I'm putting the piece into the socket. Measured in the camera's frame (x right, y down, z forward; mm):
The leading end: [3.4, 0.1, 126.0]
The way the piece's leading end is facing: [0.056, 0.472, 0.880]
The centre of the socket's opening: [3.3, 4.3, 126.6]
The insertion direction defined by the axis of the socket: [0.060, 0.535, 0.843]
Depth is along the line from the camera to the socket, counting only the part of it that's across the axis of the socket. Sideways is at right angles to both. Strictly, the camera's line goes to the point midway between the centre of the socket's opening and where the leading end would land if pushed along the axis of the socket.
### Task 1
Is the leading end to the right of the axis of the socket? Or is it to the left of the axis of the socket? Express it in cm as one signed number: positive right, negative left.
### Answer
0.05

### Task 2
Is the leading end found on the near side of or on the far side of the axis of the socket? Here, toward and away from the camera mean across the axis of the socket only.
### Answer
far side

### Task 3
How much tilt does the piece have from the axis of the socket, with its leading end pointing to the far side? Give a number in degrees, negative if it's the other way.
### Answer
4
